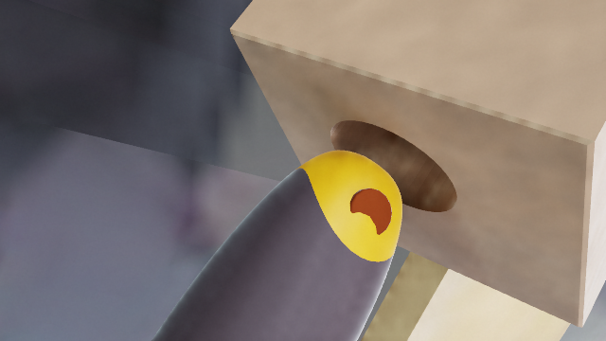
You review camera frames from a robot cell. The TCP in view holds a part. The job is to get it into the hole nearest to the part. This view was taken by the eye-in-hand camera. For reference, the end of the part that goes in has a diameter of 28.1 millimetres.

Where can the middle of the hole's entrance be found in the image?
(391, 168)

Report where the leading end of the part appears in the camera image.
(369, 168)

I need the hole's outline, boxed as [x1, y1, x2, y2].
[330, 120, 456, 212]

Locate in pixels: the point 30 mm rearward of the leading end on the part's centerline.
(282, 300)

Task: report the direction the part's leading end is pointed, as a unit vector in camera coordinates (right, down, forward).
[0.54, -0.78, 0.32]

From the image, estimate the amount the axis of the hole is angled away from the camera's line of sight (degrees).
67 degrees

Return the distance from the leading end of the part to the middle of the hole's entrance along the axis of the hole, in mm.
5 mm

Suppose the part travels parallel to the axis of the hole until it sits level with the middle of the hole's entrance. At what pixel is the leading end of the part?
(382, 149)

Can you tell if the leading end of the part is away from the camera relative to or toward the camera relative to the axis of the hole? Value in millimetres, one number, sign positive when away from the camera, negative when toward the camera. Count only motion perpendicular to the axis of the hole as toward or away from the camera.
-5

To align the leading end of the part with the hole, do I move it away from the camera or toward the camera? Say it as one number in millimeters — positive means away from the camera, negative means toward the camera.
5
